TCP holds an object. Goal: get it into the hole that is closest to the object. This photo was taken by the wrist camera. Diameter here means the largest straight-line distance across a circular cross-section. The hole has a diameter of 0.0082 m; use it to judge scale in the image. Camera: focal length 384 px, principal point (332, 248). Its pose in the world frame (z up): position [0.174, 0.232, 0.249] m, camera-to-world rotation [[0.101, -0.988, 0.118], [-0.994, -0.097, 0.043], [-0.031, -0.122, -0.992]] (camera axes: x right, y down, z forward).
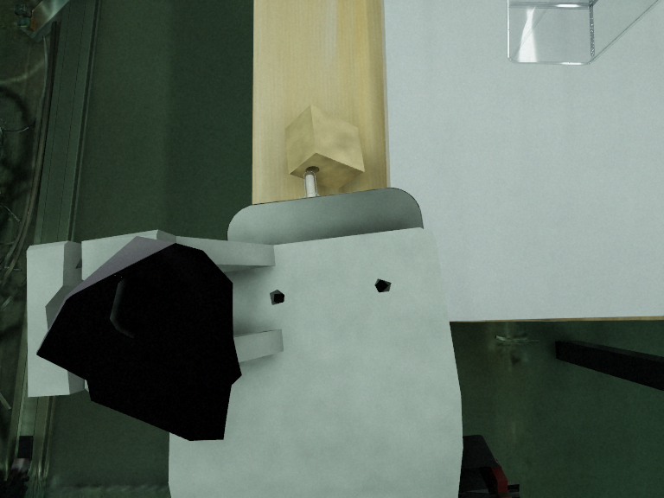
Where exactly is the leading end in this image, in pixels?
(309, 173)

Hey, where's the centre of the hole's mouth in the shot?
(312, 170)

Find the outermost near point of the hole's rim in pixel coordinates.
(312, 166)

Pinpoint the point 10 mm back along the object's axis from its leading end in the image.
(310, 188)

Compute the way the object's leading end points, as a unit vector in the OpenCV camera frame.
[-0.11, -0.90, 0.41]

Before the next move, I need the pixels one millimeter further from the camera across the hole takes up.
0.9

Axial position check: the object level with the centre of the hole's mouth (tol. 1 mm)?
yes

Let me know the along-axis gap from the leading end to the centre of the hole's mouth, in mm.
0

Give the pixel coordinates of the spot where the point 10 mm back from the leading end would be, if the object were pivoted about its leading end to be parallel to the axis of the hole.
(310, 188)

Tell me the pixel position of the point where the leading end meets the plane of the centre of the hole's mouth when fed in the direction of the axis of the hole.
(309, 173)

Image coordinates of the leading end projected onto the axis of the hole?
(312, 170)

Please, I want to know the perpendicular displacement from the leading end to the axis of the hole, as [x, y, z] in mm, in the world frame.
[1.2, -2.1, 3.3]

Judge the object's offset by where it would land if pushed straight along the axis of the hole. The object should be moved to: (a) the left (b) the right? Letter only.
b

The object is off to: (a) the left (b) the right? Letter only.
a

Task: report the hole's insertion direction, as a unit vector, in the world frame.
[0.95, 0.21, -0.22]

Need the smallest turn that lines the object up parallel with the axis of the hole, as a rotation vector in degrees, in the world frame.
[1, -4, 0]

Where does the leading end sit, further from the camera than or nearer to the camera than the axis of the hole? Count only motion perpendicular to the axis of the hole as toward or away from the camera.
further

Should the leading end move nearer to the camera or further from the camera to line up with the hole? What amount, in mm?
3 mm nearer

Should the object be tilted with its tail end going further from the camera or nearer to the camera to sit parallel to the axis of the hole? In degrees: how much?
4.2 deg further

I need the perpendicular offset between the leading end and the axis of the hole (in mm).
4
